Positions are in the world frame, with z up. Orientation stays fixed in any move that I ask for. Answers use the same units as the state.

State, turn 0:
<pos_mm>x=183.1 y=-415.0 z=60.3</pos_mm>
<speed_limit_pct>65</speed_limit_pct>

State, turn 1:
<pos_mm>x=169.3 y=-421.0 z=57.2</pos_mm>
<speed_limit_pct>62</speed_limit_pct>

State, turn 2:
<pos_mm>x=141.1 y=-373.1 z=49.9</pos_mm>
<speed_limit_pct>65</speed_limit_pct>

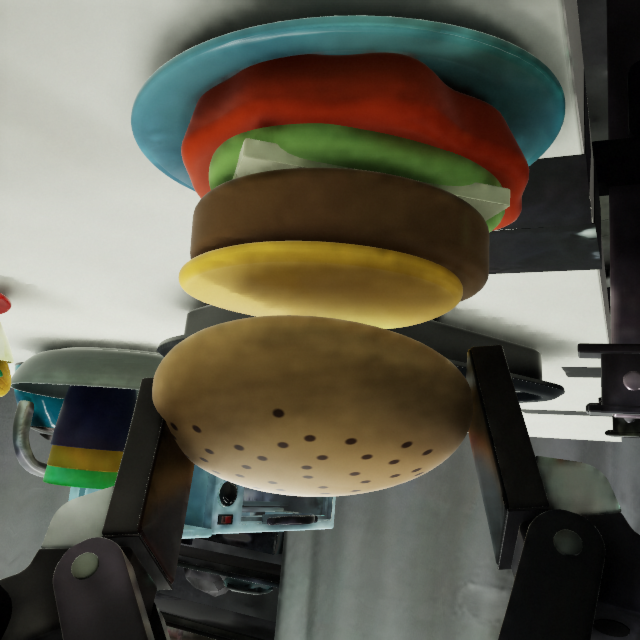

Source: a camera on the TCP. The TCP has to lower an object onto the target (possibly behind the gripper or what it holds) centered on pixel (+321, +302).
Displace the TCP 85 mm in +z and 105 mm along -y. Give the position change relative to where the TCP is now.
x=0.0 y=-105.0 z=85.0

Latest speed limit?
65%
